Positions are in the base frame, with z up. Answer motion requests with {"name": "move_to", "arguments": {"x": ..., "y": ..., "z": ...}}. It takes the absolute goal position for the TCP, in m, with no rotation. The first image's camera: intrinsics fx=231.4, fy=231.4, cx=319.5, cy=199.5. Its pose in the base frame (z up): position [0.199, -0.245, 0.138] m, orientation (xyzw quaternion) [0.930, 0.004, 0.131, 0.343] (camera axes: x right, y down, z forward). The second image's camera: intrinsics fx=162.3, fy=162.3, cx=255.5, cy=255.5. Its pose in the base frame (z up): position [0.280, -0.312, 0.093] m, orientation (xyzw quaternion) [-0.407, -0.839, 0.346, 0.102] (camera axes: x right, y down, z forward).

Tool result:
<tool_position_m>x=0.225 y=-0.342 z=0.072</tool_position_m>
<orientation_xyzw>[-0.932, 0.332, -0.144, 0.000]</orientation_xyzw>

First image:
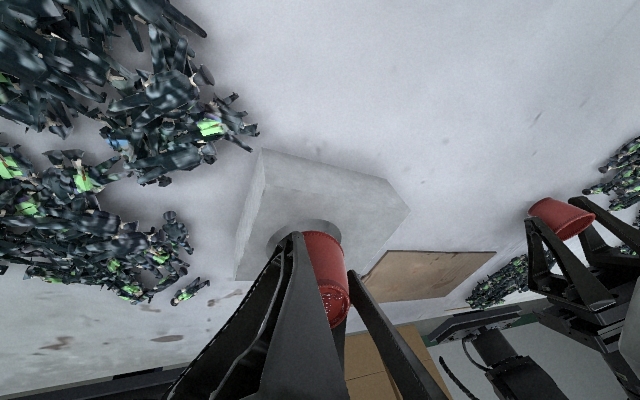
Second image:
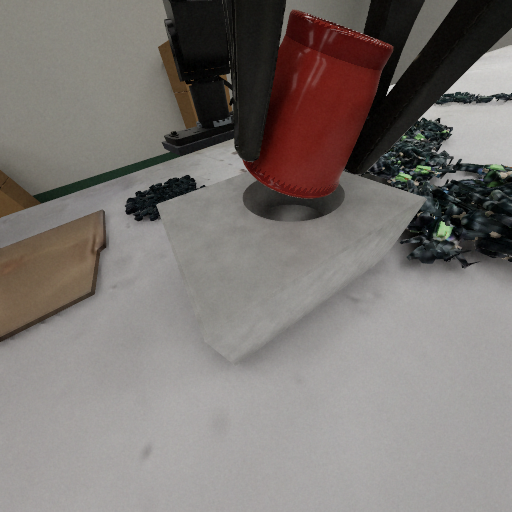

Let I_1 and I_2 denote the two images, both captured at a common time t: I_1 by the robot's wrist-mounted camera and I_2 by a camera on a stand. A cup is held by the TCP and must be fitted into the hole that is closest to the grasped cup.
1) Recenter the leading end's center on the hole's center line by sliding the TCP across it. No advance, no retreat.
{"name": "move_to", "arguments": {"x": 0.225, "y": -0.341, "z": 0.072}}
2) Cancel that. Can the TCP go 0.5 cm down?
{"name": "move_to", "arguments": {"x": 0.225, "y": -0.342, "z": 0.067}}
